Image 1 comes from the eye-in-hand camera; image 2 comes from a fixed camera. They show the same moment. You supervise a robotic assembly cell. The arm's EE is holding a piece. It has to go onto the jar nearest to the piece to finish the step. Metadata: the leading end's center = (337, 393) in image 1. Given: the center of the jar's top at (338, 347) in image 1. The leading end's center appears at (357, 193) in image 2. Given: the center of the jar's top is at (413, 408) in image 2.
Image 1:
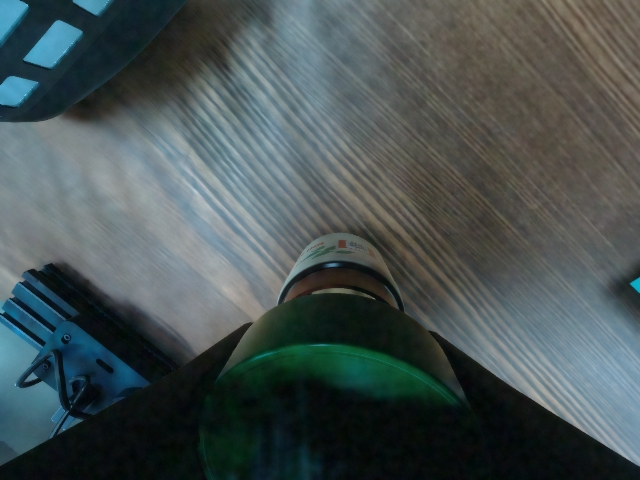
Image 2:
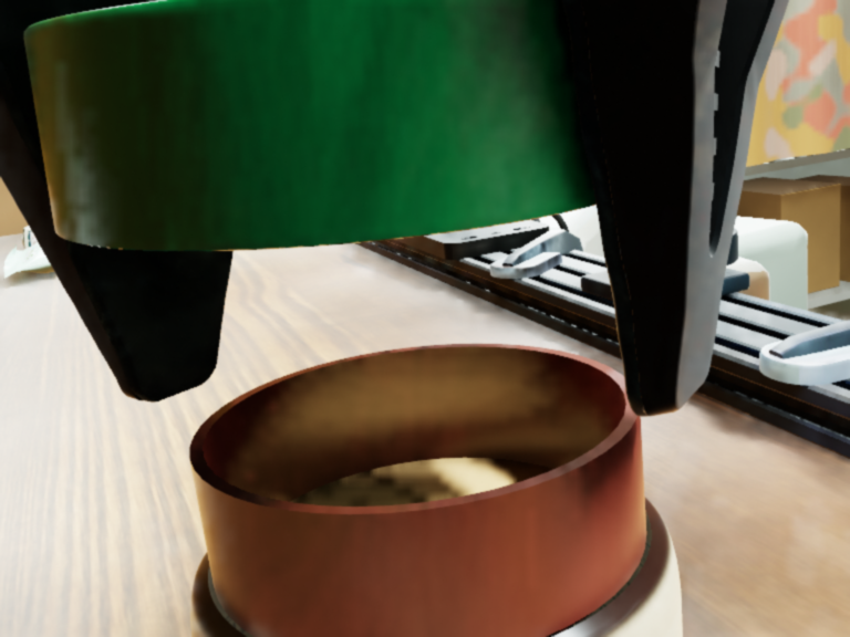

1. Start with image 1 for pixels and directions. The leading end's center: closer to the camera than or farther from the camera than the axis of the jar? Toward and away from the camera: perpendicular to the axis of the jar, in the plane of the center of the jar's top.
closer

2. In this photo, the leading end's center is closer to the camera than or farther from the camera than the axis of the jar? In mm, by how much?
7.4 mm closer

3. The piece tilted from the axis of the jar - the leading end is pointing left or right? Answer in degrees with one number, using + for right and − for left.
2

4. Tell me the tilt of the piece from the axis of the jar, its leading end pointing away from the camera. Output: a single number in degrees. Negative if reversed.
-1
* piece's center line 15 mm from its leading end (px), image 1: (334, 444)
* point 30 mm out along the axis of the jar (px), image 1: (336, 411)
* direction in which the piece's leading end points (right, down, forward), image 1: [0.12, -0.26, 0.96]
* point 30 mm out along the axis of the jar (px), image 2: (387, 185)
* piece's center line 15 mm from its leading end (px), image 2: (344, 62)
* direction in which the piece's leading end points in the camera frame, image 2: [0.08, 0.96, 0.26]
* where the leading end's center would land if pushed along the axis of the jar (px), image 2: (387, 430)
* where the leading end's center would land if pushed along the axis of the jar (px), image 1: (339, 332)

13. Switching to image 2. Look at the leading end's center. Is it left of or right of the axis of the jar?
left

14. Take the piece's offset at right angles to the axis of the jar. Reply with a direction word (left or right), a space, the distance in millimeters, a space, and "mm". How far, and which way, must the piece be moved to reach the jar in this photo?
right 3.7 mm
